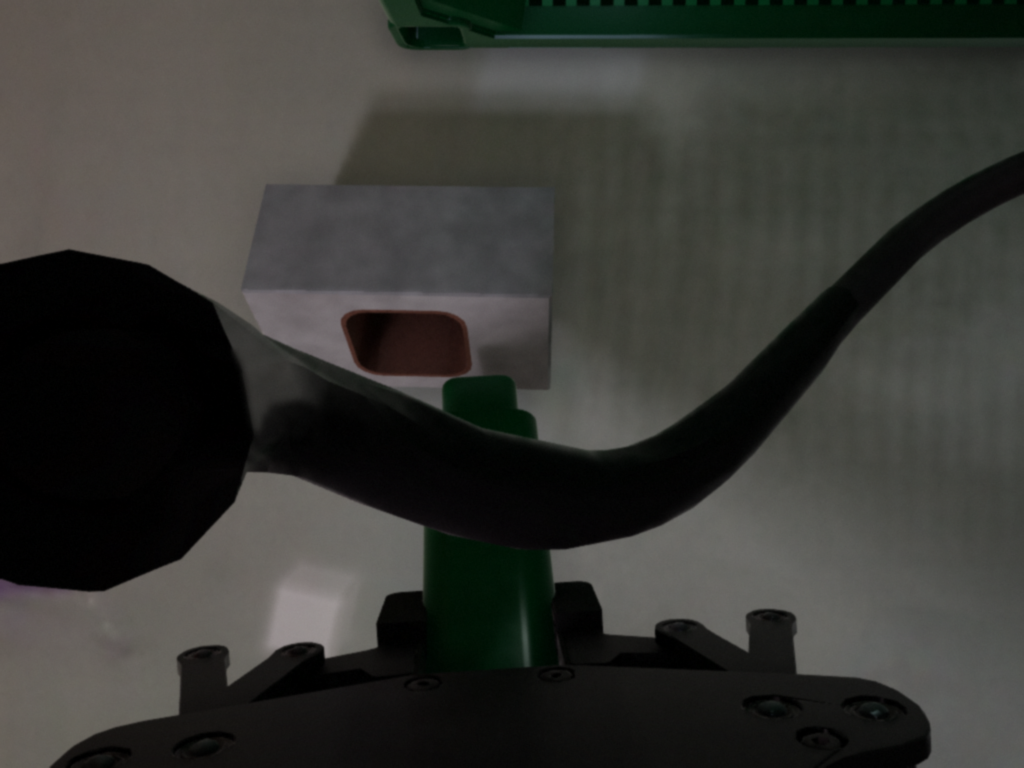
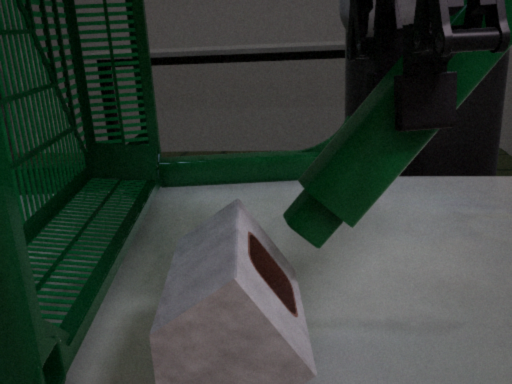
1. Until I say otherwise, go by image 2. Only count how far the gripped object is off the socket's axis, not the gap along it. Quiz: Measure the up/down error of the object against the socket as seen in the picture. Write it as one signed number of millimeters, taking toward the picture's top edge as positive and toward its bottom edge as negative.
+6 mm

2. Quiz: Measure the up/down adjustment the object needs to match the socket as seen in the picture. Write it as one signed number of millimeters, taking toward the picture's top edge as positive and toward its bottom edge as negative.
-6 mm

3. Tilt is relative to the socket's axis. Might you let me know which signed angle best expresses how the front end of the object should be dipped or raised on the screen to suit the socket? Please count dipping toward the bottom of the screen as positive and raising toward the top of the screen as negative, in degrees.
-16°

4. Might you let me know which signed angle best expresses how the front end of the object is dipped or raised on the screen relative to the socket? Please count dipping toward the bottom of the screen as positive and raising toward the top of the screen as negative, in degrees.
+16°

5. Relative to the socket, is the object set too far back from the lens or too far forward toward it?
Too far back from the lens, 16 mm.

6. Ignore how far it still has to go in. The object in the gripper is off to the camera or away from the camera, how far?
Away from the camera, 16 mm.

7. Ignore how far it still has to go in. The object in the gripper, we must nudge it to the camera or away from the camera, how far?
To the camera, 16 mm.
